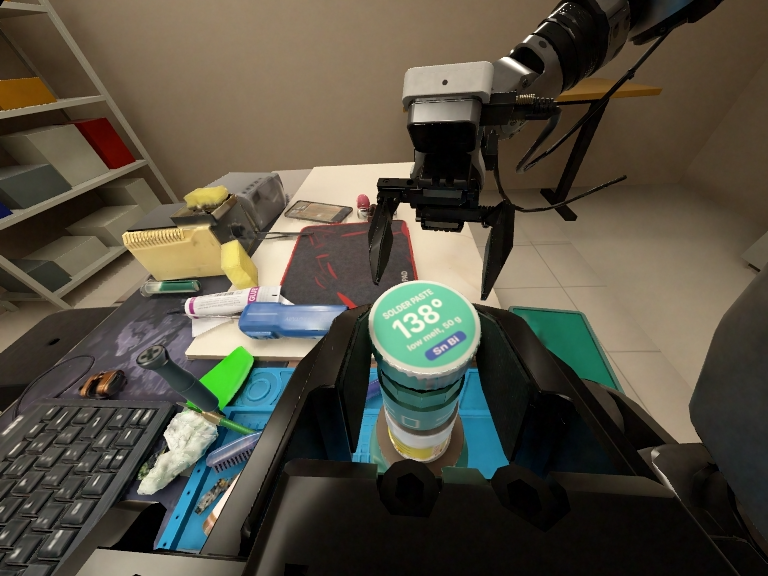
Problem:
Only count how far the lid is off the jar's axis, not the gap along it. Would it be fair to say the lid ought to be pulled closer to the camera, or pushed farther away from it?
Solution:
pulled
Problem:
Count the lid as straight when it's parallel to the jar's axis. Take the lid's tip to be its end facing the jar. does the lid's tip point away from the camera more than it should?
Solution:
yes
